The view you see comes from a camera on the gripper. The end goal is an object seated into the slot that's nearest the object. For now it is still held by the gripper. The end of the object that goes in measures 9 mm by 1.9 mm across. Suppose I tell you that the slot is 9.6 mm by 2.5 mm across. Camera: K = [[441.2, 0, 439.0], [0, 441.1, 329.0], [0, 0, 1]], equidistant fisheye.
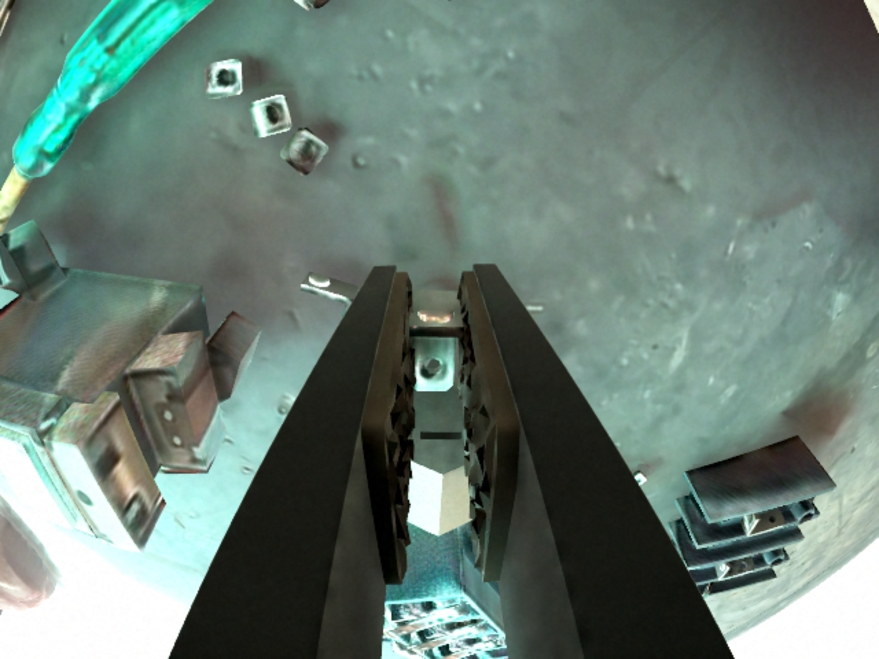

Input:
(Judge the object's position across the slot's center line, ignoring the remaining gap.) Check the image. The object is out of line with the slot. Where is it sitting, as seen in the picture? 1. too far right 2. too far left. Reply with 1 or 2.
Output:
2
